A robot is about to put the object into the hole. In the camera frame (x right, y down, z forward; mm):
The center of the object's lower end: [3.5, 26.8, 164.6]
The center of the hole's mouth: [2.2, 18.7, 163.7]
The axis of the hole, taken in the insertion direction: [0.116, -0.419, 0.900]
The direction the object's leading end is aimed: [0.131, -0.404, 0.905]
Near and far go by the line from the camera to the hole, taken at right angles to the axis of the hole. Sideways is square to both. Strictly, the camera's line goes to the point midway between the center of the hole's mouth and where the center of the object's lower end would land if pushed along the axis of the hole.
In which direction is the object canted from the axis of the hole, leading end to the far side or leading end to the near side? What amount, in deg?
1 degree to the far side
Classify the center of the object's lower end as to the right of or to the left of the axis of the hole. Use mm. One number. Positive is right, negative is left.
2.8
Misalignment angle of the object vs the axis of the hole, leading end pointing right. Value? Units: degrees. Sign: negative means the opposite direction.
1
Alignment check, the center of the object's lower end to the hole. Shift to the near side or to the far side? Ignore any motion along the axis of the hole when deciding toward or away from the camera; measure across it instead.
near side
